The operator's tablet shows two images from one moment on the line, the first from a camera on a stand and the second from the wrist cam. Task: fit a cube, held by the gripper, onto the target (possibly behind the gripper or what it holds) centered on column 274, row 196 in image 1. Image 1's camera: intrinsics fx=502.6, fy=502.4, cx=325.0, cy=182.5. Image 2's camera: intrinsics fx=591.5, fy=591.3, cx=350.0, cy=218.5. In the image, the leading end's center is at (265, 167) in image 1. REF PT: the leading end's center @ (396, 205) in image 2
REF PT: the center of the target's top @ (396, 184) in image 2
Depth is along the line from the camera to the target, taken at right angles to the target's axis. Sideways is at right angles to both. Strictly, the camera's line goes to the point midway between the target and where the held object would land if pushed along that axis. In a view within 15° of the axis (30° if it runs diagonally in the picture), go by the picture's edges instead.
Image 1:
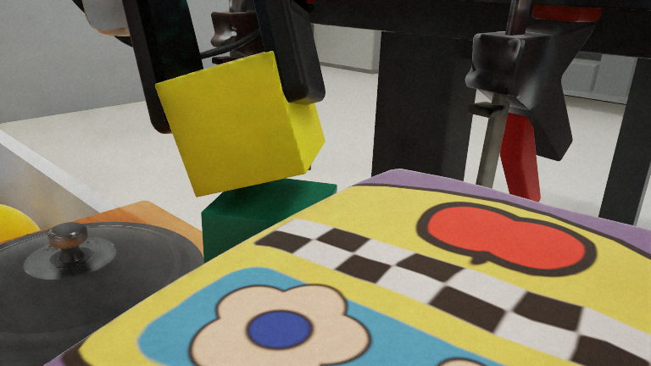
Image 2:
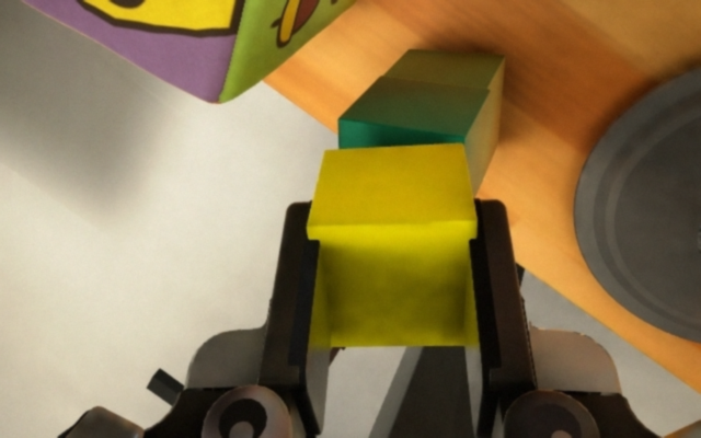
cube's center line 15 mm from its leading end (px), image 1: (248, 113)
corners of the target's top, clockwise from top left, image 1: (199, 211), (242, 172), (338, 183), (314, 227)
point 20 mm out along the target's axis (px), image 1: (274, 124)
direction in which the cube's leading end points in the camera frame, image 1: [0.26, 0.92, 0.29]
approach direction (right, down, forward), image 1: [-0.04, 0.93, 0.37]
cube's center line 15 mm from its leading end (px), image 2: (395, 246)
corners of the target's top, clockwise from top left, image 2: (336, 117), (465, 137), (454, 248), (339, 224)
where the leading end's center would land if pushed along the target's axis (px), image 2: (407, 188)
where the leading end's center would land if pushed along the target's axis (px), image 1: (265, 195)

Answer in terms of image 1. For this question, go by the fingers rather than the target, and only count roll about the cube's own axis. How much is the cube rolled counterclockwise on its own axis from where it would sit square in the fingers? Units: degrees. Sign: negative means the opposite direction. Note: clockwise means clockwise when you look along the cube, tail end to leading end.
1

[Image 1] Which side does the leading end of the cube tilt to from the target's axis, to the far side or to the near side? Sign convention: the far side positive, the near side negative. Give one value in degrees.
-6

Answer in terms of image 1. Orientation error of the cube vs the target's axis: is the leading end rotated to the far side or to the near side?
near side

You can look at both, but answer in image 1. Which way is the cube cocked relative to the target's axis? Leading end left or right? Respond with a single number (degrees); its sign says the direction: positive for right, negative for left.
17

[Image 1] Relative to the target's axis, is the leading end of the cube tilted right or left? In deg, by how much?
17° right

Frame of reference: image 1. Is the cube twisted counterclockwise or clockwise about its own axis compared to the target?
counterclockwise

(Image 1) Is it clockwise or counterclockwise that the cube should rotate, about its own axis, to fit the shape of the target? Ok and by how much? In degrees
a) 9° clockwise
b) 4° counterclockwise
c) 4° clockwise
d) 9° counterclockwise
c

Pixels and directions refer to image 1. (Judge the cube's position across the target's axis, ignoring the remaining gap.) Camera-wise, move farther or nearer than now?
Nearer

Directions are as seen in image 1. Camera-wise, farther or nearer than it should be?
Farther
